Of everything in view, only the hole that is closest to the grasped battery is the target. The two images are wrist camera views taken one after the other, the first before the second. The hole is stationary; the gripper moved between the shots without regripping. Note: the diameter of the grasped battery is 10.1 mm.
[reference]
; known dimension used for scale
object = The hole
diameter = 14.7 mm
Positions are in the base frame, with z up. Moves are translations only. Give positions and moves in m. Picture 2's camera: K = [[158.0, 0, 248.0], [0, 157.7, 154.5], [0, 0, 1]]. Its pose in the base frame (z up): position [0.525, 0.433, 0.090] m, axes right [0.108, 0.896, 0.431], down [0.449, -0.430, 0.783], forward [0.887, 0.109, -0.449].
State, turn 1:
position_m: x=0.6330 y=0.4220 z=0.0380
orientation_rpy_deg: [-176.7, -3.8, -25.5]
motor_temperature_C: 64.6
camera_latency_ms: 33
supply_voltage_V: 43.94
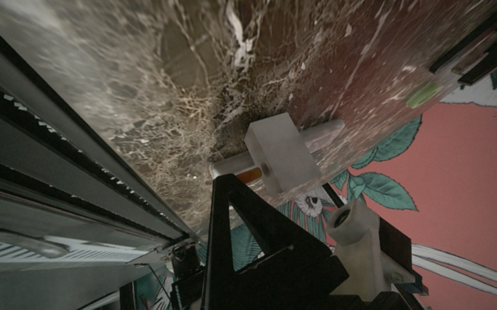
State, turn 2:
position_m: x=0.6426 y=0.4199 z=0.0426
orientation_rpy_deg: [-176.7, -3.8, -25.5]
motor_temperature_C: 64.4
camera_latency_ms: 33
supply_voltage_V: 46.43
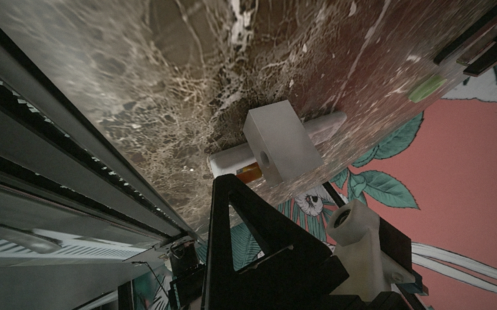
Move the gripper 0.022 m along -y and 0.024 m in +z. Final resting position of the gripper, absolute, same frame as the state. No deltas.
x=0.6426 y=0.3979 z=0.0666
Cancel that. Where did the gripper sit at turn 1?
x=0.6330 y=0.4220 z=0.0380
